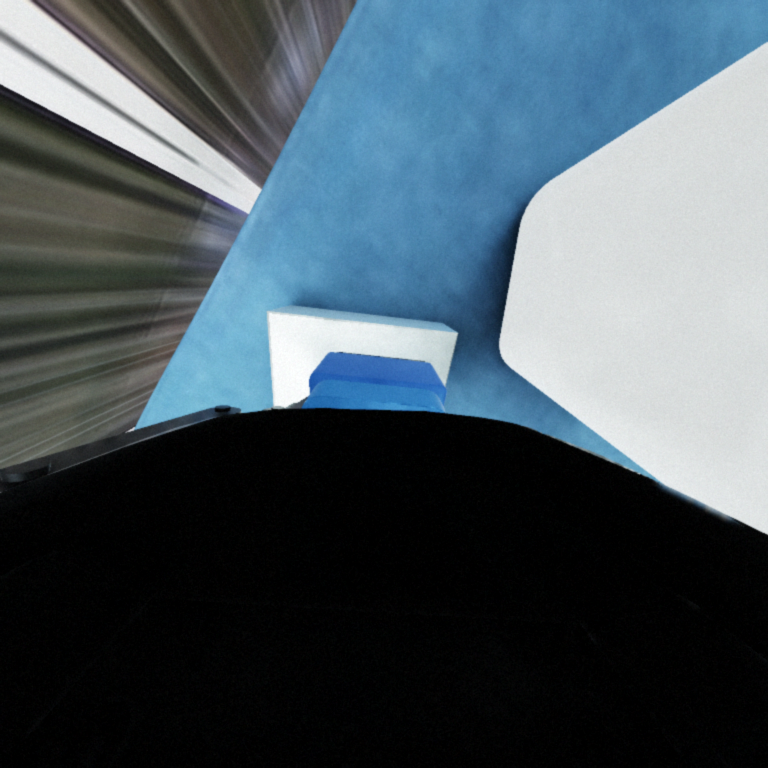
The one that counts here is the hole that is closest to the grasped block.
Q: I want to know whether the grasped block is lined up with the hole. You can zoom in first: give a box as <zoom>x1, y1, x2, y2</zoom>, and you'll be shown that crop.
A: <zoom>310, 300, 520, 510</zoom>
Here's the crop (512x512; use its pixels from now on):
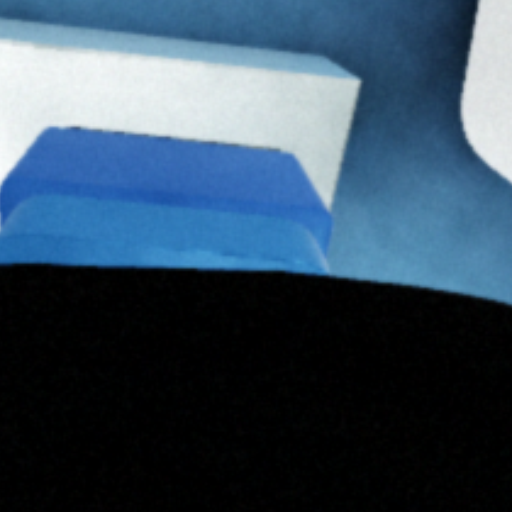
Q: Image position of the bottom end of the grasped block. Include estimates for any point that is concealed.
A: [158, 254]
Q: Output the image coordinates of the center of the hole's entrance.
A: [167, 246]
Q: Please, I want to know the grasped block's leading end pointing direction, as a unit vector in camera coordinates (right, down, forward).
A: [0.00, -0.39, 0.92]
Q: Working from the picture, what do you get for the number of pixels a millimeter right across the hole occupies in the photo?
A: 3.4
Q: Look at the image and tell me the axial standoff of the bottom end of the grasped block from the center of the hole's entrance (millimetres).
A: 15.0 mm
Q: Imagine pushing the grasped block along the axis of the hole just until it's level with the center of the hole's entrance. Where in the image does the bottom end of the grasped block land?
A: [159, 230]
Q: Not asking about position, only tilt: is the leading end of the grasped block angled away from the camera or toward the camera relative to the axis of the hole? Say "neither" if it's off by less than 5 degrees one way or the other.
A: neither
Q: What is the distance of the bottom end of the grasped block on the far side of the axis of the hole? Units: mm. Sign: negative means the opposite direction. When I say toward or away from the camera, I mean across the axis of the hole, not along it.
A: -5.1
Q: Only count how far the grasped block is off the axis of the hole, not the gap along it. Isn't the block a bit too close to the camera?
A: Yes
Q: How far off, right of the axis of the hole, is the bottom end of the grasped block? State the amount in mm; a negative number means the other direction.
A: -2.5
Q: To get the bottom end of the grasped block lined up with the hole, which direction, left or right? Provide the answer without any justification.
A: right
